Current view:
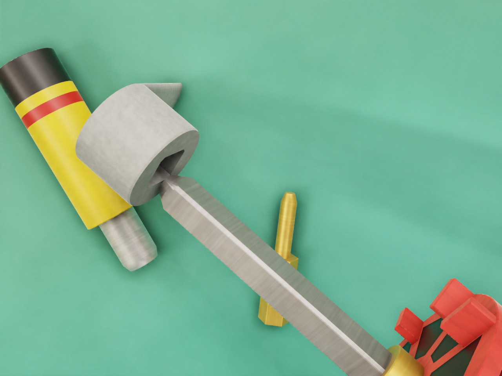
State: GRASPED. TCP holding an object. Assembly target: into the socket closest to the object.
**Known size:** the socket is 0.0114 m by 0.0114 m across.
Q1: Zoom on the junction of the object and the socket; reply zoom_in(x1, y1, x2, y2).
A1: zoom_in(100, 110, 240, 250)
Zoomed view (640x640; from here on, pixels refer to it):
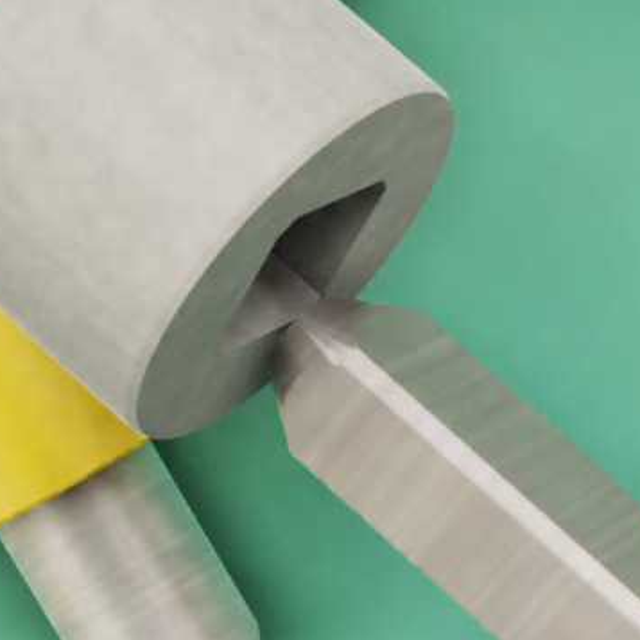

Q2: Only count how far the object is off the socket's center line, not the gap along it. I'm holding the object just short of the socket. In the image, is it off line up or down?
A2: down

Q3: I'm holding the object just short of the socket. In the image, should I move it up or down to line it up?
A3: up

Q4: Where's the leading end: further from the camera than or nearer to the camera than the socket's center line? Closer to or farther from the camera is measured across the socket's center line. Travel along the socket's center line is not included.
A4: Further

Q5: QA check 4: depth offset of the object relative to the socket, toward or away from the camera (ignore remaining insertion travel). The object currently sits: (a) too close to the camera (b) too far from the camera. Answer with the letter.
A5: b
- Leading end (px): [301, 332]
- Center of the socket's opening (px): [300, 268]
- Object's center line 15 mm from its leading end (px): [478, 490]
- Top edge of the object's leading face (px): [344, 285]
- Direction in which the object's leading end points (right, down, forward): [-0.75, -0.65, 0.15]

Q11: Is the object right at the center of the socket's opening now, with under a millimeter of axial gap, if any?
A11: Yes
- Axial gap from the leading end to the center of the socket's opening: 0 mm
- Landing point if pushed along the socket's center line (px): [296, 327]
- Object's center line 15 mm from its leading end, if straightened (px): [479, 489]
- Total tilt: 0 degrees
